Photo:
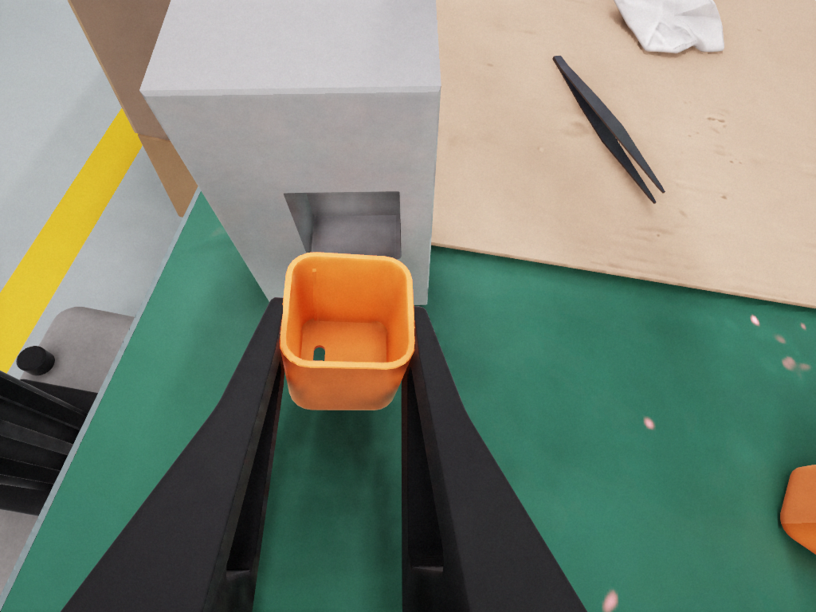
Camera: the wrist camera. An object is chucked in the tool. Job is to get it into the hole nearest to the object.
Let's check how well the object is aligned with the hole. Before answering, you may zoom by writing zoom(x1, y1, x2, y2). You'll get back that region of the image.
zoom(190, 50, 510, 370)
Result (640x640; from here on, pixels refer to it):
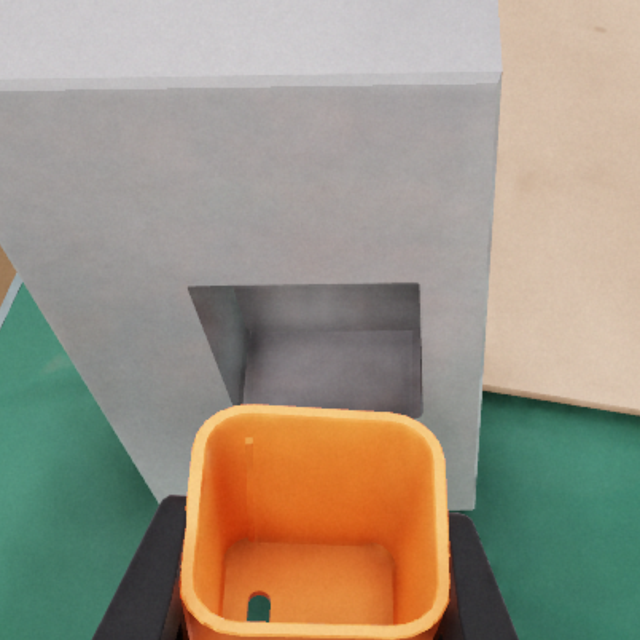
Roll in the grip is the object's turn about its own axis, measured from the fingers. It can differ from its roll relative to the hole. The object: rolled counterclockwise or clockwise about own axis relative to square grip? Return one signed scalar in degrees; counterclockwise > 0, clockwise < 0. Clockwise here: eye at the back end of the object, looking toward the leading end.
1
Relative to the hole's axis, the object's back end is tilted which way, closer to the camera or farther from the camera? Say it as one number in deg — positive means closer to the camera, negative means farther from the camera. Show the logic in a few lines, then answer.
If it were straight, the object would be seen about 62° from end-on
It's seen about 58° from end-on
Its back end leans 62 - 58 = 4° closer to the camera, so its leading end points farther from the camera
Final answer: 4
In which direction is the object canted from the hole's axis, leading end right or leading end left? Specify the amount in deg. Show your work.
Leading end at [316, 476]
20 mm back along its center line: [312, 601]
If it were straight, that would be at [309, 605]
The difference has a component of 3.0 px right
At about 7.39 px/mm, that's 3.0 / 7.39 = 0.4 mm
Its back end leans asin(0.4 / 20) = 1° that way, so its leading end points left
Final answer: 1° left
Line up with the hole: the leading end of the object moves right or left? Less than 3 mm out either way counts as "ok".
ok
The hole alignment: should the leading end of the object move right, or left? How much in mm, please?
0.6 mm left
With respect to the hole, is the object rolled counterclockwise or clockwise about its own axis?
Clockwise
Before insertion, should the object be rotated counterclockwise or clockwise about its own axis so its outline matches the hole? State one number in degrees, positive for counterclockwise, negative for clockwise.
10
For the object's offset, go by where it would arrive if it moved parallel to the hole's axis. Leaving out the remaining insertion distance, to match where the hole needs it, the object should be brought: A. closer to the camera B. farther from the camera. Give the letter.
B
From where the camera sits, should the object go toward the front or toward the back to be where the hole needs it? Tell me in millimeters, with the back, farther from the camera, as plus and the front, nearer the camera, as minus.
+2.0 mm
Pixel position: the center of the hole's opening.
[318, 359]
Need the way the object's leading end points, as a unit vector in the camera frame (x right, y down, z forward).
[-0.04, -0.87, 0.50]
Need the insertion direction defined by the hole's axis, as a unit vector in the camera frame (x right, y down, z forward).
[-0.01, -0.90, 0.44]
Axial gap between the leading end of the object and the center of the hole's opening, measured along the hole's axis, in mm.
22.1 mm
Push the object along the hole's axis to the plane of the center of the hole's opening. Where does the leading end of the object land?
[322, 352]
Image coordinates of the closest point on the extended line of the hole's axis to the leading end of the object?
[312, 483]
